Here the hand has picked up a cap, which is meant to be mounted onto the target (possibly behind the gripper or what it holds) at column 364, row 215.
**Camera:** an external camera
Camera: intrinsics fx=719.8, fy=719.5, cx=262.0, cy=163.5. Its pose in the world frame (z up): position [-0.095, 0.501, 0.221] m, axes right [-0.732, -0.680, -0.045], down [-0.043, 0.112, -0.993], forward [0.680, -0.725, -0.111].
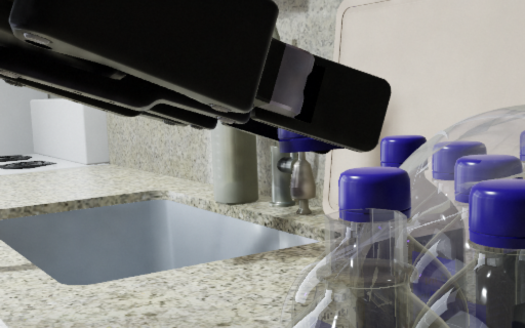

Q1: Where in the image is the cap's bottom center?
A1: [329, 148]

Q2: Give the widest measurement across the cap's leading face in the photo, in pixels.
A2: 100 px

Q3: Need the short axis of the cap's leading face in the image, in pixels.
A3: 3 px

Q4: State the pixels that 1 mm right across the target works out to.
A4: 3.3

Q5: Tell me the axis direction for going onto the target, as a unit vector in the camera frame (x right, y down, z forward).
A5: [0.04, 0.99, 0.11]

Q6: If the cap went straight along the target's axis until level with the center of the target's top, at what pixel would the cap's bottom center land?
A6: [331, 216]

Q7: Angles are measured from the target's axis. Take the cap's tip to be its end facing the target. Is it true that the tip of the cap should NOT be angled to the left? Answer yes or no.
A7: no

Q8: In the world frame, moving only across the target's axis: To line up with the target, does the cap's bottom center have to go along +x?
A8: No

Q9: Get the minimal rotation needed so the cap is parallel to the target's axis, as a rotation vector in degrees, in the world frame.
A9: [-1, -4, 0]

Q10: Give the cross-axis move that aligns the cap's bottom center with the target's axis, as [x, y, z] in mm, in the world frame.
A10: [-8.7, -5.7, 0.0]

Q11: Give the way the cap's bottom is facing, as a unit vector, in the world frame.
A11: [-0.08, 0.01, -1.00]

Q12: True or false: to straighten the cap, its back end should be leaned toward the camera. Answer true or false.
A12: true

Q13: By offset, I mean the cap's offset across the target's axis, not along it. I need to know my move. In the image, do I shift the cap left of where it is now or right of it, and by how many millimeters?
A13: Right of it, 10.4 mm
